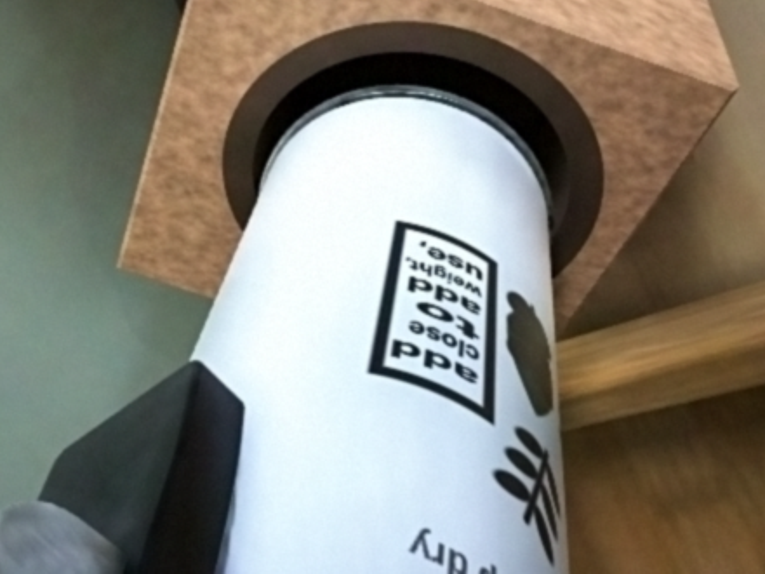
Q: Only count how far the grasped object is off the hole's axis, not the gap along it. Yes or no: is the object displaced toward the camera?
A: No

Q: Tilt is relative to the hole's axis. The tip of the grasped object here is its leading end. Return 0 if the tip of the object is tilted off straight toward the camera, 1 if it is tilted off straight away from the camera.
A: 1

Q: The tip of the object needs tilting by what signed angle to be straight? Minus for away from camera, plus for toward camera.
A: +7.7°

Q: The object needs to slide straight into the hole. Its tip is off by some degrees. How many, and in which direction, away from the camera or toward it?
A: 7.7 degrees, away from the camera.

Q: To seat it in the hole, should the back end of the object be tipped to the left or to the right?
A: right

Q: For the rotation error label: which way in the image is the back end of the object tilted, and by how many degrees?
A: Left, 2.1°
